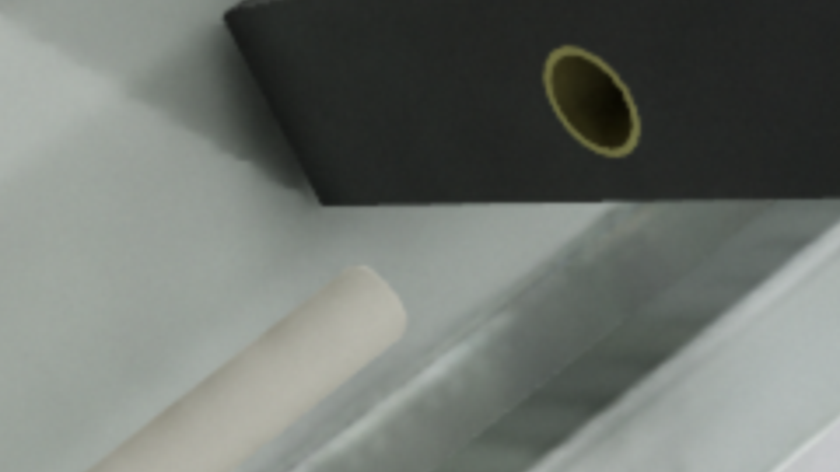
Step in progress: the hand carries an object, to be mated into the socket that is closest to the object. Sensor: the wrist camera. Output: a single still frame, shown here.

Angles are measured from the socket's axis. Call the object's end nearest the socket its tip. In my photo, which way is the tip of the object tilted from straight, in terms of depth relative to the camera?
Toward the camera
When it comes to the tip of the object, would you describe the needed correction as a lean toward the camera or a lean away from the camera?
Away
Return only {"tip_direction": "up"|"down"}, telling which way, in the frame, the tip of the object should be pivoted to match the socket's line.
{"tip_direction": "down"}
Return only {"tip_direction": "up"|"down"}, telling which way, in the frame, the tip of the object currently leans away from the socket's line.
{"tip_direction": "up"}
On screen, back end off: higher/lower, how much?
Lower, 2°
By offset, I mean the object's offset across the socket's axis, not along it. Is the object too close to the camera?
Yes.
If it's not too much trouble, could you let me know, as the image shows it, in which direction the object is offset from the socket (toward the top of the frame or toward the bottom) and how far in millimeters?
Toward the bottom of the frame, 3.2 mm
